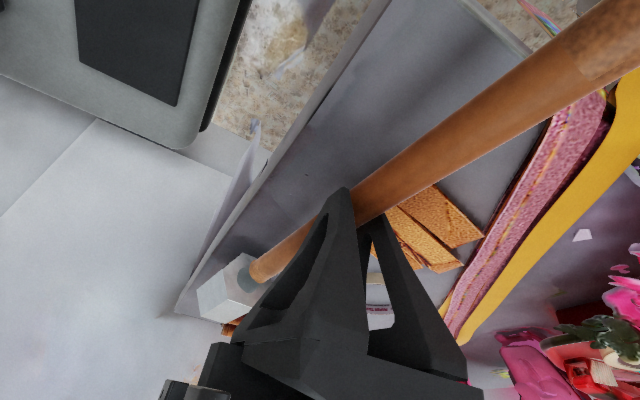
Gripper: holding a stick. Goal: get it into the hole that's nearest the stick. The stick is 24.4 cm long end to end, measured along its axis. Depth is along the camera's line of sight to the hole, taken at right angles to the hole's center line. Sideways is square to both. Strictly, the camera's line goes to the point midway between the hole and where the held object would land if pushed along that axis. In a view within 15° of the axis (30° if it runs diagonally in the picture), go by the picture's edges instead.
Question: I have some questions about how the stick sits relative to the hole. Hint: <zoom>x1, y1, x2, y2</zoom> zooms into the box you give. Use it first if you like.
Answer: <zoom>210, 220, 310, 320</zoom>
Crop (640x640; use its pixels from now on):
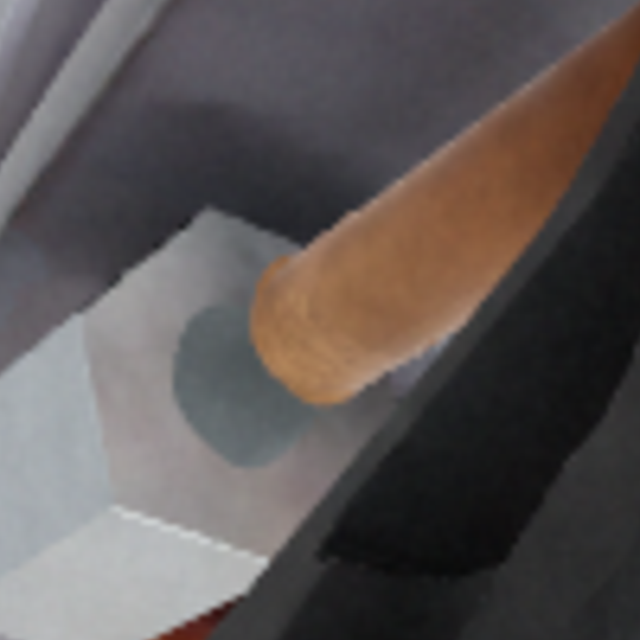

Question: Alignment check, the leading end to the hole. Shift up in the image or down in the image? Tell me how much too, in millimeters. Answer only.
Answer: 0.7 mm down

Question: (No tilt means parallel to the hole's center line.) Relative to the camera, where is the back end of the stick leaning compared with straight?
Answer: Toward the camera

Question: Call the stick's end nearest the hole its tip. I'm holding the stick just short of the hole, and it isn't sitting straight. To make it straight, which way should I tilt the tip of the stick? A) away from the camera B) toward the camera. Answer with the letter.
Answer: B

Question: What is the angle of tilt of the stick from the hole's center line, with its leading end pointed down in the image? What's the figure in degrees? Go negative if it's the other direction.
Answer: 0

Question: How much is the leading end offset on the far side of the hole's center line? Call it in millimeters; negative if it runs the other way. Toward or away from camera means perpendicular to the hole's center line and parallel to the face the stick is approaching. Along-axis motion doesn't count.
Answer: 8.8

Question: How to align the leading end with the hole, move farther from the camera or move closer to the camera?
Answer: closer

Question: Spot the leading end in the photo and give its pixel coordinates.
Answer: (319, 327)

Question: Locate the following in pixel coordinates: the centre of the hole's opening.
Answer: (248, 381)

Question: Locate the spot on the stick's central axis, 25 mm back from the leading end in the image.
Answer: (399, 274)

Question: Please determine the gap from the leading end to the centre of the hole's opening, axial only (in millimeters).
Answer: 6.0

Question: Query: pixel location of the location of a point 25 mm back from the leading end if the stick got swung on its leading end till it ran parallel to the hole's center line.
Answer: (417, 263)

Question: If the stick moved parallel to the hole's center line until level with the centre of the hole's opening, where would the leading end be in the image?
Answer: (298, 341)

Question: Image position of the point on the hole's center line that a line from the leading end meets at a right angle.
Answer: (269, 367)
